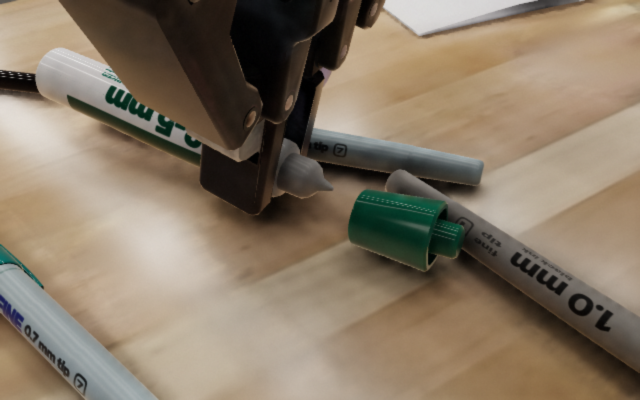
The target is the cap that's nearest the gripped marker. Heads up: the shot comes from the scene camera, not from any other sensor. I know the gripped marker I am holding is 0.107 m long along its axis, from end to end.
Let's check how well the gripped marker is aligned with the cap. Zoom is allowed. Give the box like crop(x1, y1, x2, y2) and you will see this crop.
crop(270, 130, 420, 280)
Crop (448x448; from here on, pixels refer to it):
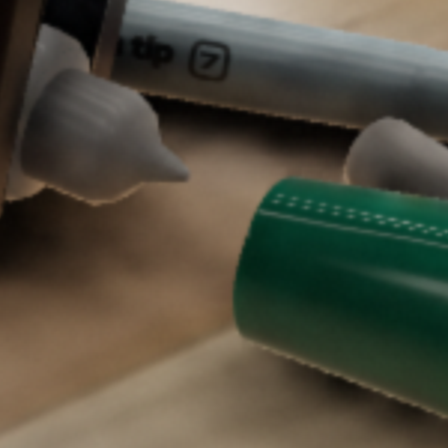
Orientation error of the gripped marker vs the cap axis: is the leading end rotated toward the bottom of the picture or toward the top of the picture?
down
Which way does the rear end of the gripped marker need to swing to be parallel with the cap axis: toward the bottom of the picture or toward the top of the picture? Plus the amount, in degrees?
down, 7 deg
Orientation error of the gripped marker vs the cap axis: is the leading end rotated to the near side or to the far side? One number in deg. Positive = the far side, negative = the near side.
3
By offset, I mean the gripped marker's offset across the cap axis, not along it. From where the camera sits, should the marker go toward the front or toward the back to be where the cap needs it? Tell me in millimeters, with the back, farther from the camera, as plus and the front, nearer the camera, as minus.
-6 mm
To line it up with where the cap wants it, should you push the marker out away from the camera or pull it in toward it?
Pull in
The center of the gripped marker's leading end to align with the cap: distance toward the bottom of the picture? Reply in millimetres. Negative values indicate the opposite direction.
5
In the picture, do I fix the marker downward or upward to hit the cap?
Fix it downward in the picture.
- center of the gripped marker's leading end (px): [188, 177]
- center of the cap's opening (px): [267, 257]
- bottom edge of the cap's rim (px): [246, 331]
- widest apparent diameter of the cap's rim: 152 px
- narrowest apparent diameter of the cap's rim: 47 px
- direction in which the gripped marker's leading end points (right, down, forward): [0.87, 0.38, -0.31]
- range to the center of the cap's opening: 17.9 cm
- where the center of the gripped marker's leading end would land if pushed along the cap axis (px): [301, 208]
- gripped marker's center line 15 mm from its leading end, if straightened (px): [53, 139]
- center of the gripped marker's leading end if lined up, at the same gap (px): [152, 223]
